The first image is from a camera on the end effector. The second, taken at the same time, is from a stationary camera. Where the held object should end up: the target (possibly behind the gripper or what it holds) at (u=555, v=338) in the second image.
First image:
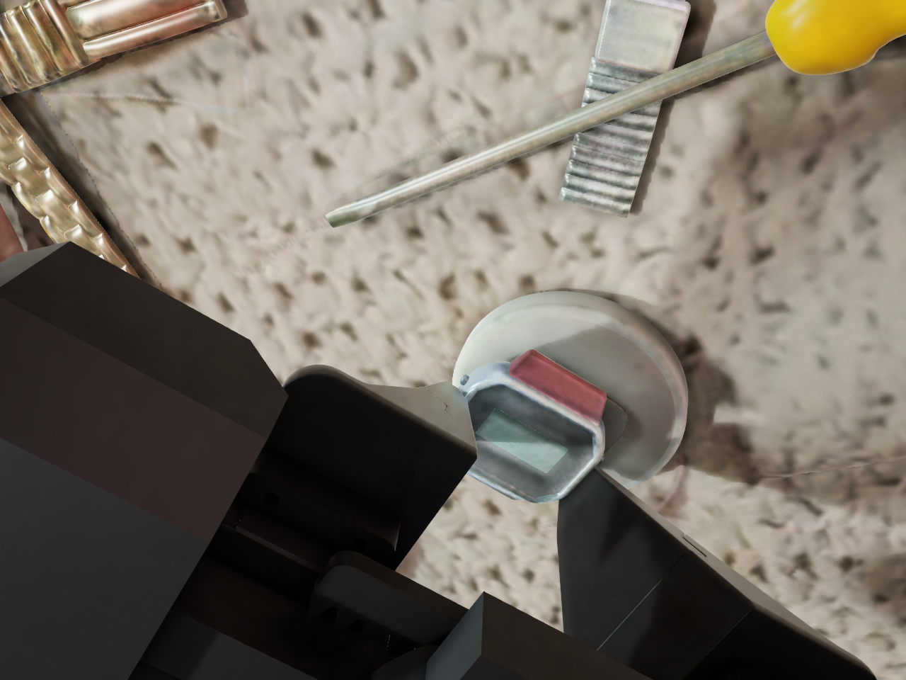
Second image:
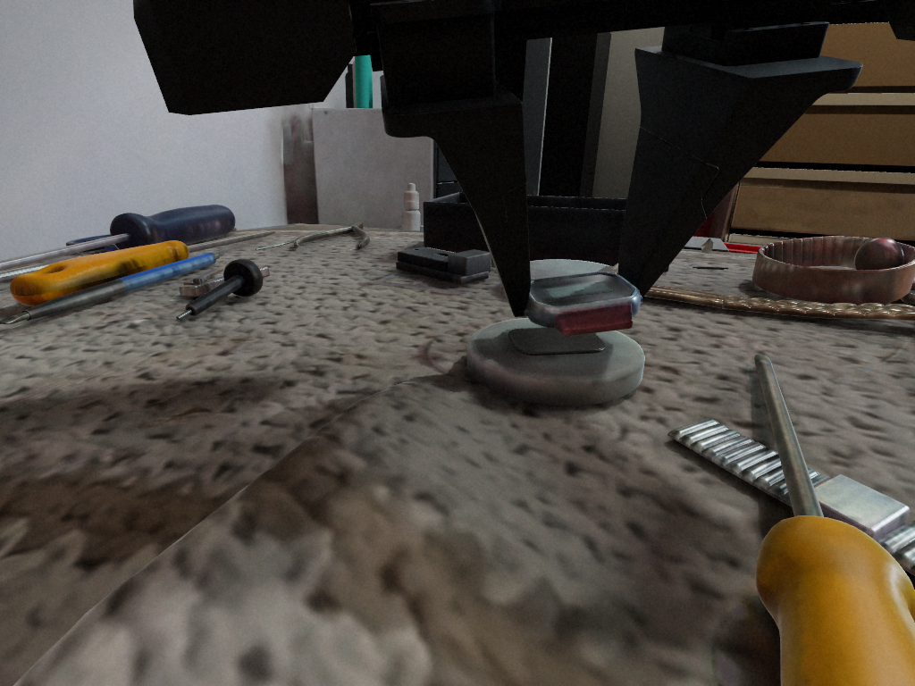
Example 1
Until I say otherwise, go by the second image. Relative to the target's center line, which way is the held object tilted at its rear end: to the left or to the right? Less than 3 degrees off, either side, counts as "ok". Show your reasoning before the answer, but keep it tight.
Leading end at (578, 309)
10 mm back along its center line: (578, 280)
If it were straight, that would be at (580, 279)
The difference has a component of 2.2 px to the left
At about 3.23 px/mm, that's 2.2 / 3.23 = 0.7 mm
Its rear end leans asin(0.7 / 10) = 4° that way, so its leading end points to the right
Answer: left

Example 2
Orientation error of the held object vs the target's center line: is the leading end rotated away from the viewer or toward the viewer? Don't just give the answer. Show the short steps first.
If it were straight, the held object would be seen about 73° from end-on
It's seen about 67° from end-on
Its rear end leans 73 - 67 = 6° toward the viewer, so its leading end points away from the viewer
Answer: away

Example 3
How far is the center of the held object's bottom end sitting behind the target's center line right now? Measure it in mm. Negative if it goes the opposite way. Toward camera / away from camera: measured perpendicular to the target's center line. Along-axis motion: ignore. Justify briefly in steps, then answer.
The second image: leading end at (578, 309), target at (555, 338)
The first image: leading end at (522, 424), target at (559, 413)
Let g be the gap along the axis, d the offset away from the second image's camera, and s the offset to the right in the second image
s ≈ 6.4 mm
In the second image it looks 9.9 mm out along the axis: 0.94 g + 0.34 d - 0.01 s = 9.9
In the first image it looks -7.5 mm across the axis (right is positive): -0.65 d - 0.76 s = -7.5
Solving: g = 9.1 mm, d = 4.1 mm
Answer: 4.1
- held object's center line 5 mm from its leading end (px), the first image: (520, 438)
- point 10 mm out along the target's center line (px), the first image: (552, 439)
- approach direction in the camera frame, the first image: [0.27, -0.53, 0.80]
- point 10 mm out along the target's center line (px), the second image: (557, 309)
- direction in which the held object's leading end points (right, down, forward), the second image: [0.08, 0.90, 0.43]
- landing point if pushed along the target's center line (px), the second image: (575, 335)
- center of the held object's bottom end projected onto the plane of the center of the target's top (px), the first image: (530, 401)

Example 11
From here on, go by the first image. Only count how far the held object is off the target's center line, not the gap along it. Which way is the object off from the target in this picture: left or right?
left

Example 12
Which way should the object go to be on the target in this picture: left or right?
right
